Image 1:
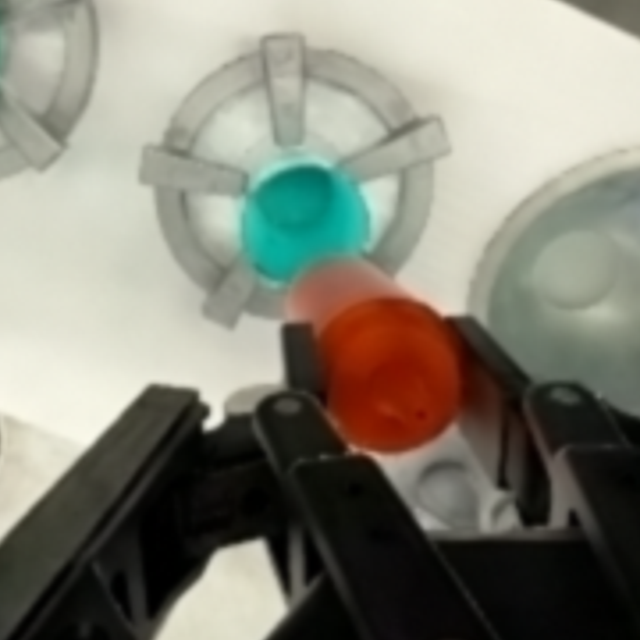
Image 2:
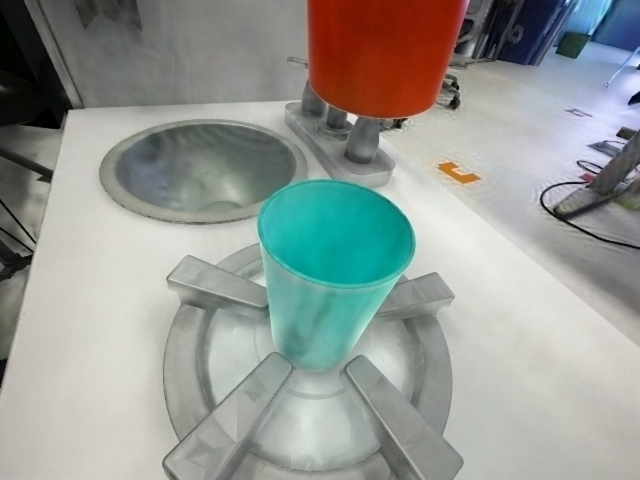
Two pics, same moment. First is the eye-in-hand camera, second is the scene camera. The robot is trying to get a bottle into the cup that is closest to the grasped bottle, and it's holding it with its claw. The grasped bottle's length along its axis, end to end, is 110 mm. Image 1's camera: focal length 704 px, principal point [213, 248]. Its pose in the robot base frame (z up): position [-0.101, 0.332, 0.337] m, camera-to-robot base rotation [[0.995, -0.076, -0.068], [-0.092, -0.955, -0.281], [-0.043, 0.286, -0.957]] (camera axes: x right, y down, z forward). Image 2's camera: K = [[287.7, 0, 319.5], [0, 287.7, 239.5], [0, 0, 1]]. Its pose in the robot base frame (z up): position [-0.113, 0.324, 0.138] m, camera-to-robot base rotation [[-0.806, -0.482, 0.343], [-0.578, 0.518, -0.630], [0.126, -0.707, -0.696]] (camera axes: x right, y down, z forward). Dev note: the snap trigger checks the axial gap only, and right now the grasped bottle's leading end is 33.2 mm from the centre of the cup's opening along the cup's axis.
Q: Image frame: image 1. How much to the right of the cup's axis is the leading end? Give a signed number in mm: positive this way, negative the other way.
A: +2.5

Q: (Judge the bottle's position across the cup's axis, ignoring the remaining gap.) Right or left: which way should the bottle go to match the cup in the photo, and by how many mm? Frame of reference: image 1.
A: Left, 2.5 mm

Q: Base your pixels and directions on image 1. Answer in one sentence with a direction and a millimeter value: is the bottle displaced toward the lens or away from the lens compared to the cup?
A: It is displaced 19.4 mm away from the lens.

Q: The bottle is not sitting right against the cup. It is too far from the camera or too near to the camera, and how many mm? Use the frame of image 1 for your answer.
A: Too far from the camera, by 19.4 mm.

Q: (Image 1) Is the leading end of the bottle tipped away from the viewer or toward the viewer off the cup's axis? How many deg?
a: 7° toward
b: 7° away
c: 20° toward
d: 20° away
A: b
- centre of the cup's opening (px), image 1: [305, 228]
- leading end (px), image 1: [338, 303]
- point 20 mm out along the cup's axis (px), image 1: [309, 242]
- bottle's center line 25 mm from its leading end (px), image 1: [346, 324]
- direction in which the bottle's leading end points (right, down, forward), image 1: [0.07, -0.17, 0.98]
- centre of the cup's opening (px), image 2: [337, 222]
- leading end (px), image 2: [371, 88]
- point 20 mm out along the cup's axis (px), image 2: [350, 165]
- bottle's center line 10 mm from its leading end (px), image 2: [380, 47]
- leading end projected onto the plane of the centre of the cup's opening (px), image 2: [348, 188]
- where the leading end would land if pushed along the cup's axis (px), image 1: [327, 272]

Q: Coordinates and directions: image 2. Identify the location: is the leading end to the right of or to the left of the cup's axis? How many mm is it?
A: 0.8 mm right

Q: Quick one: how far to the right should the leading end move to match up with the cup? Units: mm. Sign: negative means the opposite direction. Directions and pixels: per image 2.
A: -0.8
